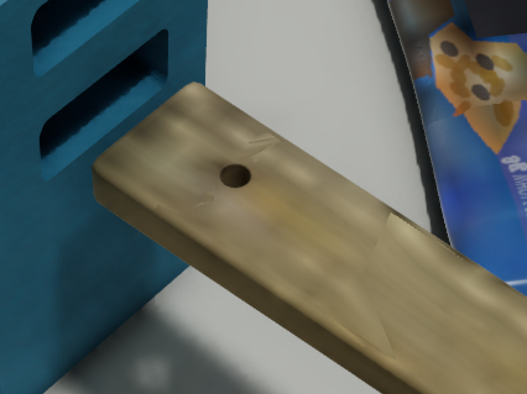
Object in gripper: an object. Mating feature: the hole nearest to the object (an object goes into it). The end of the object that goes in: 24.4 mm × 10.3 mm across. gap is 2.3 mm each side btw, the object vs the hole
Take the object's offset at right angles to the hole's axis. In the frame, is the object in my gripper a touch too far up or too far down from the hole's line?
down
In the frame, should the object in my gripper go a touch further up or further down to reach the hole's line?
up
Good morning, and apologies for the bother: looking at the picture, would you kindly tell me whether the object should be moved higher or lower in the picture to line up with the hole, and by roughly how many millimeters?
Higher, by 0.7 mm
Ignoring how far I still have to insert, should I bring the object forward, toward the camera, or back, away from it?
I should bring it forward.
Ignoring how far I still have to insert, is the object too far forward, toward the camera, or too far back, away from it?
It's too far back.
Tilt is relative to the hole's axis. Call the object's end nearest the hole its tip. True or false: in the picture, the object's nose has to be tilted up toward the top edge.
True
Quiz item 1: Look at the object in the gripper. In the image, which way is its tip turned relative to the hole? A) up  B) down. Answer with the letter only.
B
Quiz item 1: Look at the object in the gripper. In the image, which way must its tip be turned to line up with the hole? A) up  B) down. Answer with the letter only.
A
